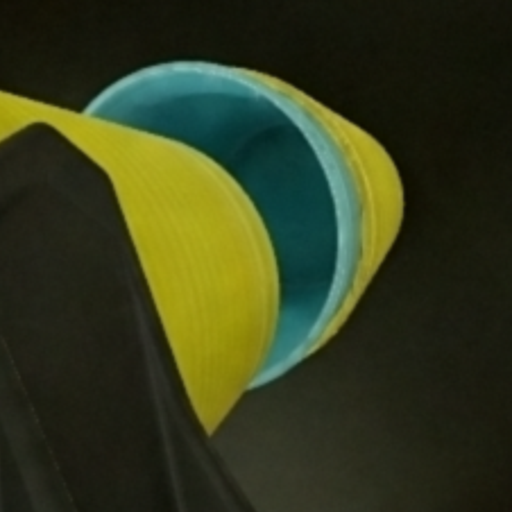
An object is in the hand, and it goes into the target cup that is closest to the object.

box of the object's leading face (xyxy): [30, 135, 282, 420]
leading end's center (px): (143, 276)
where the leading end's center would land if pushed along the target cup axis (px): (219, 254)

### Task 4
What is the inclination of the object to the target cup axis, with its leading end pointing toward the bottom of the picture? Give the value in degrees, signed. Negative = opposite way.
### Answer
0
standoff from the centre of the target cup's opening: 35 mm
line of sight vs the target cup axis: 28 deg
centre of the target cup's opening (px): (179, 228)
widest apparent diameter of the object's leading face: 290 px
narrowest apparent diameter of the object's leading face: 245 px

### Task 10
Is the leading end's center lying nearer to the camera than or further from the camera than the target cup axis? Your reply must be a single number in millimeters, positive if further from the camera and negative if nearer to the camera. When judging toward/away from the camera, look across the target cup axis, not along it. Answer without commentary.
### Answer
-8

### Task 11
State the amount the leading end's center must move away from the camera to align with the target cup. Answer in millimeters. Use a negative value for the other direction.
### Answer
8

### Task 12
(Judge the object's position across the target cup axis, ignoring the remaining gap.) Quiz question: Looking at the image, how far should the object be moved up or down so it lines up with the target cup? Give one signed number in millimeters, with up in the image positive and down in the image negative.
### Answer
+8 mm
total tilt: 0 deg
